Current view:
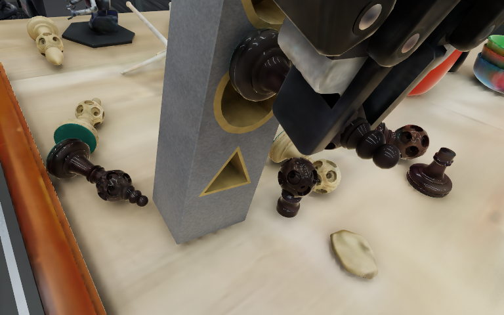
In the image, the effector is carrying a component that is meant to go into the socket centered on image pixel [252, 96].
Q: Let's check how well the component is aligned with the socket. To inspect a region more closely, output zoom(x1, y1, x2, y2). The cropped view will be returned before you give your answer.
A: zoom(200, 0, 500, 300)
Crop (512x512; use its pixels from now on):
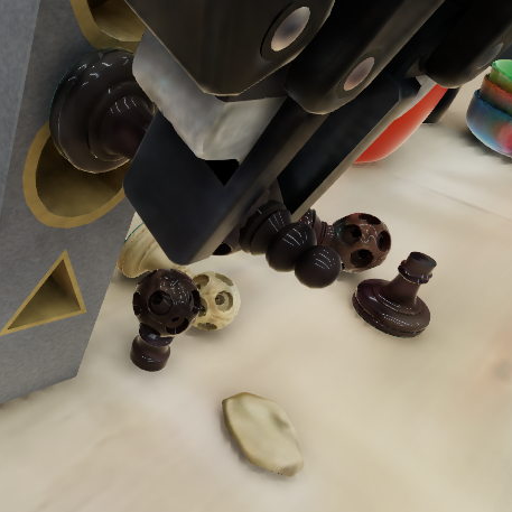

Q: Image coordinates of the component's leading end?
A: [97, 105]

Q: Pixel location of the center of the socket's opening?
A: [89, 163]

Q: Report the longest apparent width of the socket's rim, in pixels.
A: 127 px

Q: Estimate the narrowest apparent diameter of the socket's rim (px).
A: 88 px

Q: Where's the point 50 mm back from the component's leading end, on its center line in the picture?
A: [251, 222]

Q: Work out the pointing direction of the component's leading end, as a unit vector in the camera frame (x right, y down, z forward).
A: [-0.55, -0.61, 0.58]

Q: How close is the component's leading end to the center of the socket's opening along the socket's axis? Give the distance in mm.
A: 2.0 mm

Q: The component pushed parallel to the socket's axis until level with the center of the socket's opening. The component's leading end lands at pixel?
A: [93, 102]

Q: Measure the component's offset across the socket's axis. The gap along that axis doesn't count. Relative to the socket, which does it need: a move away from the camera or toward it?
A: away

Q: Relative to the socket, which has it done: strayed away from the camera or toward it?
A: toward

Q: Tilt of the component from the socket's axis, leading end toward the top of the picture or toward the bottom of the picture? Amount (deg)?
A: Up, 1 deg

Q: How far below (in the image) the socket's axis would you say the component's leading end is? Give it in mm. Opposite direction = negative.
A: -12.4

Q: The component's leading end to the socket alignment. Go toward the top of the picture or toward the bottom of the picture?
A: Down
